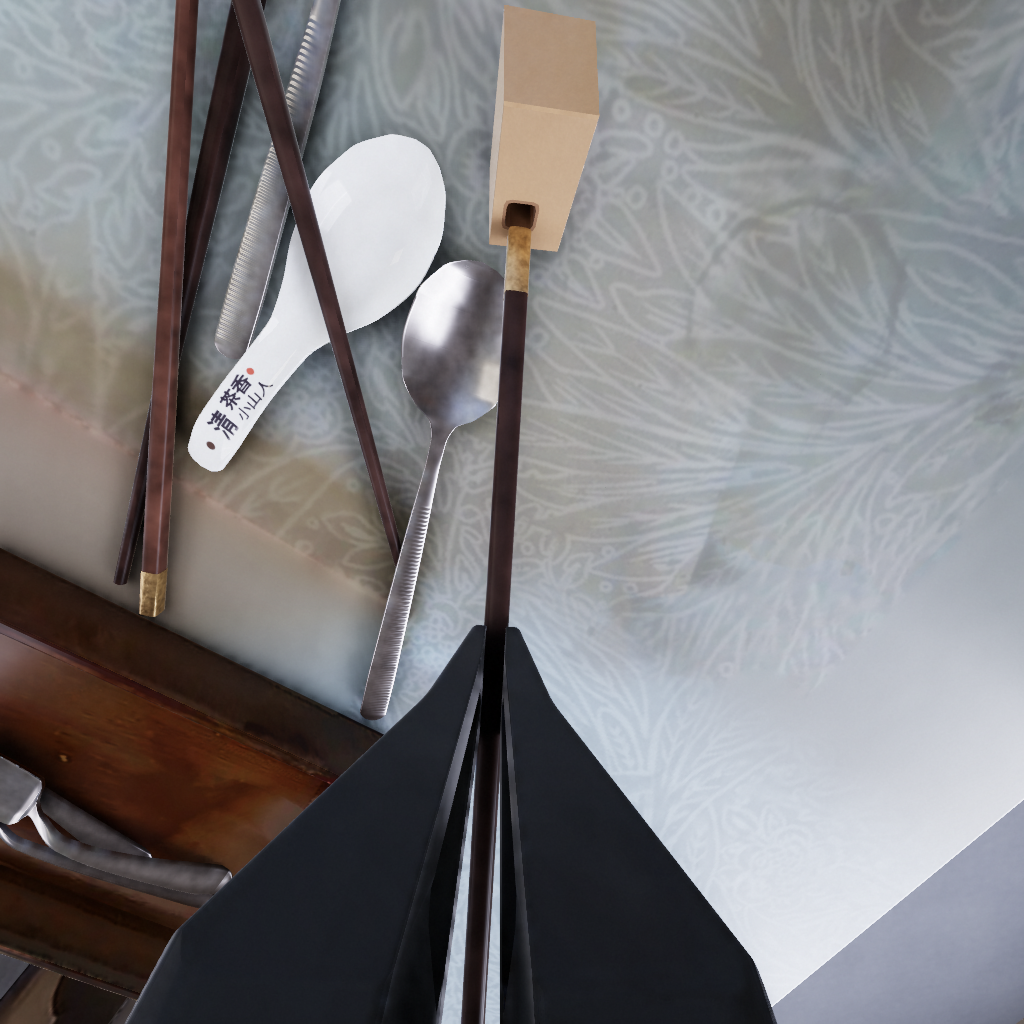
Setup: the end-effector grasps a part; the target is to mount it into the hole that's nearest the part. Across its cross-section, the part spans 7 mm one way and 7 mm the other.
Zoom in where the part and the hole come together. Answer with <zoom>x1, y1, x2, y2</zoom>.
<zoom>460, 180, 610, 330</zoom>
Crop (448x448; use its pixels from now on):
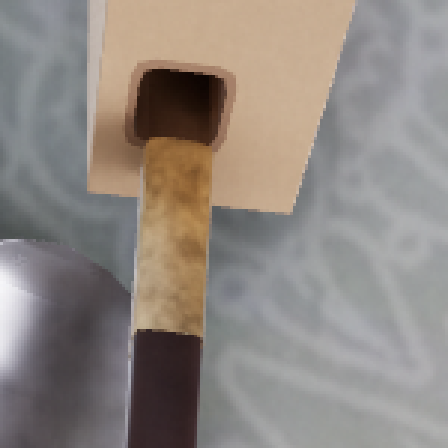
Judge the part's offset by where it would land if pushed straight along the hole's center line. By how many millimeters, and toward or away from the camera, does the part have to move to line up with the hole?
4.2 mm toward the camera.
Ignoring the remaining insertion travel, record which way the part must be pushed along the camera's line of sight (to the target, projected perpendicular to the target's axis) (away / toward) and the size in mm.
Toward, 4.2 mm
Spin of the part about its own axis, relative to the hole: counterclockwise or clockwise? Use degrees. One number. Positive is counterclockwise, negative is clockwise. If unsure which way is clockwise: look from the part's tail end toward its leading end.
+1
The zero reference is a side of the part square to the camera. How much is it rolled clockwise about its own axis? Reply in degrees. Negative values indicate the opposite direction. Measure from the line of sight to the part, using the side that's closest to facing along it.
+5
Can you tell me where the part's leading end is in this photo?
[177, 160]
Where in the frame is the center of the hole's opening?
[179, 109]
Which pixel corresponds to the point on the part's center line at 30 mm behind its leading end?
[161, 428]
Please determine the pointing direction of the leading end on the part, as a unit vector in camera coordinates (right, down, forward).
[0.05, -0.98, 0.18]
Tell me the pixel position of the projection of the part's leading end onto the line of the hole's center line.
[179, 125]
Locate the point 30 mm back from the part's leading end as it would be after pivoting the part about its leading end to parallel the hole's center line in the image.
[178, 428]
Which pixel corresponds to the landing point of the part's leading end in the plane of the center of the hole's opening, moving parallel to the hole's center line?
[177, 144]
